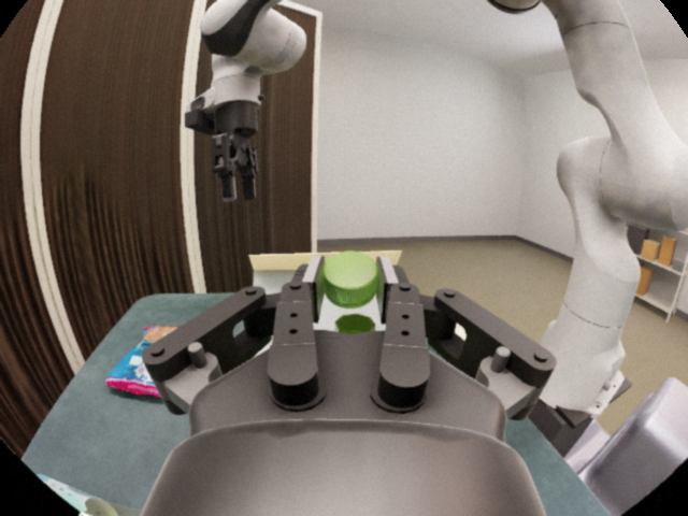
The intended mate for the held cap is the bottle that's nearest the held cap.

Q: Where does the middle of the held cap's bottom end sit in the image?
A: (350, 287)

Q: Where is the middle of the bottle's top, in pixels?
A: (355, 323)

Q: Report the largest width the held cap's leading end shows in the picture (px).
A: 52 px

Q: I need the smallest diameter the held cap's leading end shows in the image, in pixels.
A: 40 px

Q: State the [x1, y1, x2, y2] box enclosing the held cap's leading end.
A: [324, 269, 376, 308]

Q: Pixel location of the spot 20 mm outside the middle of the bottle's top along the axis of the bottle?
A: (356, 293)

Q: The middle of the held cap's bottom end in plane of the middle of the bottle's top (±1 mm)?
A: no

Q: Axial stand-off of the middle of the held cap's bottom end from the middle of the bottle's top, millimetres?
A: 24 mm

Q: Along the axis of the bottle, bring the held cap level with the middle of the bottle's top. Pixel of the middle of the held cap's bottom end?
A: (349, 323)

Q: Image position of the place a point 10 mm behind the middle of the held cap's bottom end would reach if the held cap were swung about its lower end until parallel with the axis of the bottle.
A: (350, 271)

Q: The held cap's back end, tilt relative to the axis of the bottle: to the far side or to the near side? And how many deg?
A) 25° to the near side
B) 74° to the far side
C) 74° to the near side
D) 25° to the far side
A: A

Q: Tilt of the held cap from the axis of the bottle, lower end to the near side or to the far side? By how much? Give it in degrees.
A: far side, 25°

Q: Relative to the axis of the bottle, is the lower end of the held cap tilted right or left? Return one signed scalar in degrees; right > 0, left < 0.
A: 1

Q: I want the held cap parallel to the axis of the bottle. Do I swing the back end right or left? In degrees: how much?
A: right, 1°

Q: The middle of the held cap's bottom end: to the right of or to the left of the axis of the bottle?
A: left

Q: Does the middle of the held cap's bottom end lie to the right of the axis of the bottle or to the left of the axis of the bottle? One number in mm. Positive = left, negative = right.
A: 4
